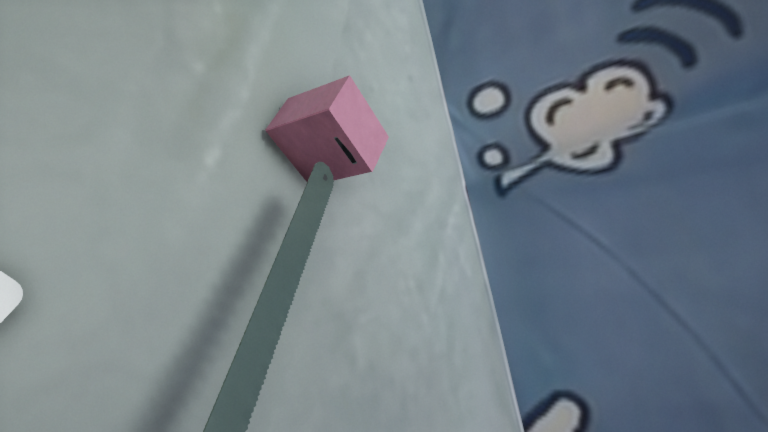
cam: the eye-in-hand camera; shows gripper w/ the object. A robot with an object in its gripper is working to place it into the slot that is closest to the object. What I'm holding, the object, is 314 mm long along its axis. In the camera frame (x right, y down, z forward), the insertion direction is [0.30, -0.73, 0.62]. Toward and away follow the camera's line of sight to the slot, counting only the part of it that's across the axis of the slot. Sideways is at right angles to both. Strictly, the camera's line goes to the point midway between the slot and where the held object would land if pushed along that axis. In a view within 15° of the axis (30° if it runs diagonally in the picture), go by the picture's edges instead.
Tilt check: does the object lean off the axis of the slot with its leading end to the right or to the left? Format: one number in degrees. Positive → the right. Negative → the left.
-5

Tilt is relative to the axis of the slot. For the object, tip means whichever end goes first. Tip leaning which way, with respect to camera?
Away from the camera.

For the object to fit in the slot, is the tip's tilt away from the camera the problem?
Yes

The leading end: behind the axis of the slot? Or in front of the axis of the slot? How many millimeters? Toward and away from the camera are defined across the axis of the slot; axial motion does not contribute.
in front, 2.2 mm

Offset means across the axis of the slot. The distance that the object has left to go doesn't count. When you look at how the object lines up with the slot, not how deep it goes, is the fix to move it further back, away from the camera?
Yes
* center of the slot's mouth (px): (346, 150)
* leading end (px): (327, 166)
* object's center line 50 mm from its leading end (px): (287, 271)
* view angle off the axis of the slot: 47 degrees
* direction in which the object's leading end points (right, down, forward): [0.17, -0.70, 0.69]
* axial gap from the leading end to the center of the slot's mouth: 13.9 mm
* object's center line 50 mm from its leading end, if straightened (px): (268, 273)
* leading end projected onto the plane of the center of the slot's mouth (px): (341, 143)
